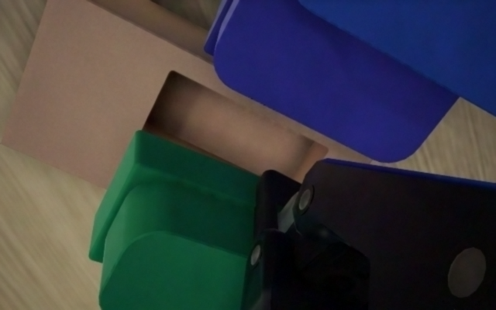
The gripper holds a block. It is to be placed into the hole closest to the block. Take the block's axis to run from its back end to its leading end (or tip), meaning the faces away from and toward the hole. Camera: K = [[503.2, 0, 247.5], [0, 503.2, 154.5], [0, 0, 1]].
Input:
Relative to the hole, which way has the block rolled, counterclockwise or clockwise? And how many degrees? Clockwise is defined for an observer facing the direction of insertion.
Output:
Clockwise, 1°
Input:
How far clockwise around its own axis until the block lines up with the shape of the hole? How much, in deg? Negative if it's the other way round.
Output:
-1
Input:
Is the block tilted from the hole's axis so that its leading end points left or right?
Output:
Left
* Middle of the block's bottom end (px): (215, 210)
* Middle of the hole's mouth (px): (232, 146)
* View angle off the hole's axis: 29°
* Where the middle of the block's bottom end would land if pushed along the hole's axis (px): (223, 146)
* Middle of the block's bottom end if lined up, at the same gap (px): (225, 210)
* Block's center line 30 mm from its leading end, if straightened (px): (205, 281)
